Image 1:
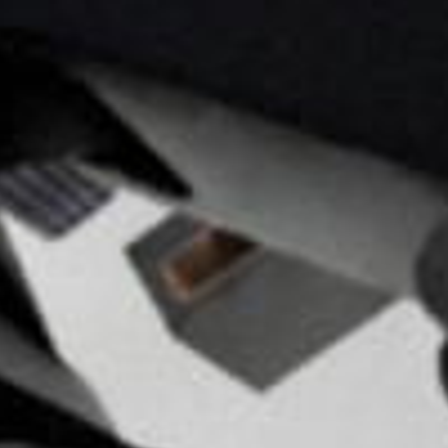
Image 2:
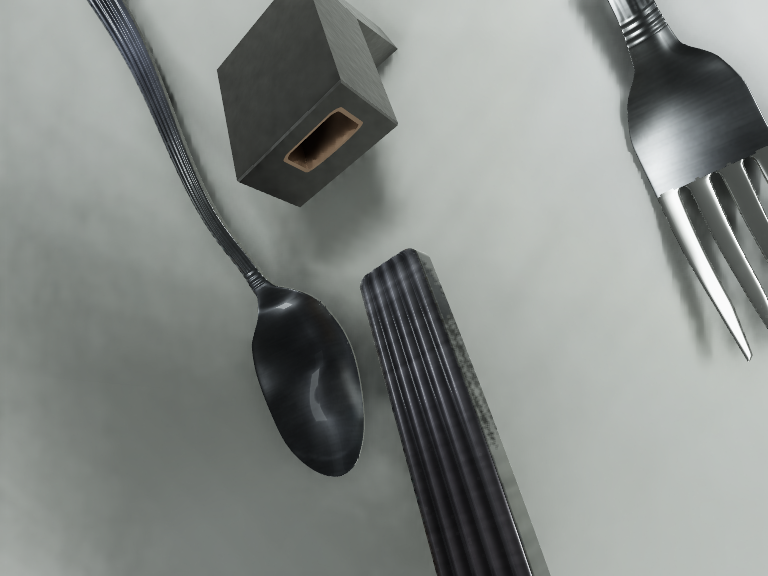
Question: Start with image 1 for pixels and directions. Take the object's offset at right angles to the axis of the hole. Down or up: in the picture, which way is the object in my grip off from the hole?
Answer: down
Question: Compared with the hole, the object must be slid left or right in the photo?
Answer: Right
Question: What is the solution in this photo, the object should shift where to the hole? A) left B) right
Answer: B
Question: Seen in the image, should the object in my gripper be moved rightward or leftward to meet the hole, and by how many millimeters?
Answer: Rightward, 5 mm
